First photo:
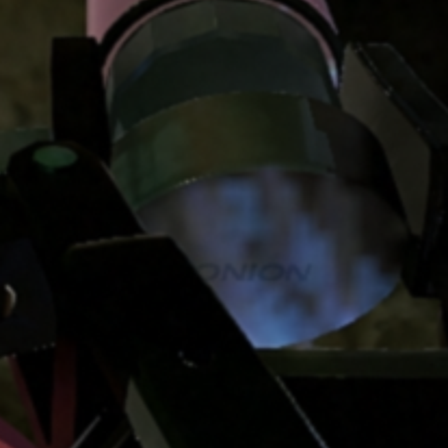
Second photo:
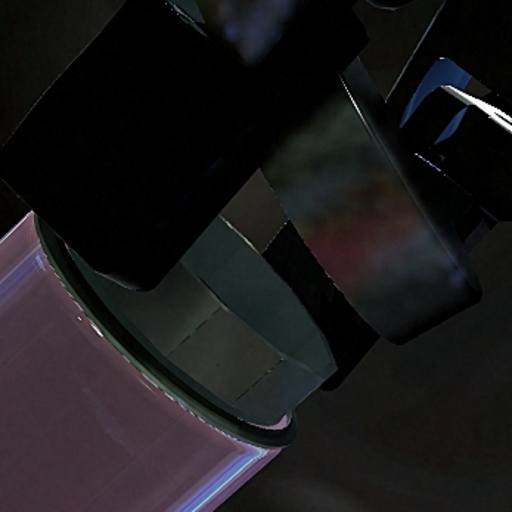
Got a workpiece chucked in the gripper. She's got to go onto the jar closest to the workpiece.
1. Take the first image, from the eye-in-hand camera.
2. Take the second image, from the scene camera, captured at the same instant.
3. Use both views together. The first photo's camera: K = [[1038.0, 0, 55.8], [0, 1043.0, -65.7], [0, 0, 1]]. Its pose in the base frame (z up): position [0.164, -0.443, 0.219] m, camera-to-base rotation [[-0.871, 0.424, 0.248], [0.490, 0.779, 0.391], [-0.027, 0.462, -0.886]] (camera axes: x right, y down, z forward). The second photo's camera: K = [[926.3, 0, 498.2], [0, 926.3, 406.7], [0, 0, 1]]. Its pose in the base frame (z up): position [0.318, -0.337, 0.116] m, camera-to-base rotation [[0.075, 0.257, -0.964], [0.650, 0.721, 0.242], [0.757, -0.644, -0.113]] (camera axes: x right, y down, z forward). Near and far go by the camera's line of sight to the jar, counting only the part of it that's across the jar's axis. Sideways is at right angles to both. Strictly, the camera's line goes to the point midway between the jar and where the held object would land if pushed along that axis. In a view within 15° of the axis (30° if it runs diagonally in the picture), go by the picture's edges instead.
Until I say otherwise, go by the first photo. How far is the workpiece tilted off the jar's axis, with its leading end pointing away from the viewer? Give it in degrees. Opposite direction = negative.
-12
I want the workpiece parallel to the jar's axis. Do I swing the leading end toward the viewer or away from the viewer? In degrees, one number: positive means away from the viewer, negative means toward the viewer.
12
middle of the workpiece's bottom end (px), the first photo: (236, 192)
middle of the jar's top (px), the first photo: (224, 130)
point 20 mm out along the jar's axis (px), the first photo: (241, 221)
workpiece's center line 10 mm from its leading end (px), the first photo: (247, 252)
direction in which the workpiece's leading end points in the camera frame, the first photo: [-0.02, -0.63, 0.78]
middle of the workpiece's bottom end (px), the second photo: (316, 198)
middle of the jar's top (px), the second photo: (237, 269)
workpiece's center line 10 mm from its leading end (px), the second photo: (383, 158)
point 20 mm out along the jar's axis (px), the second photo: (350, 165)
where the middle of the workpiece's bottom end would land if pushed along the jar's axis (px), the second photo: (237, 270)
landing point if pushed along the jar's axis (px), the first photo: (224, 131)
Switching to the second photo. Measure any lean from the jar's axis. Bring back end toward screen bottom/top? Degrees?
Toward screen top, 11°
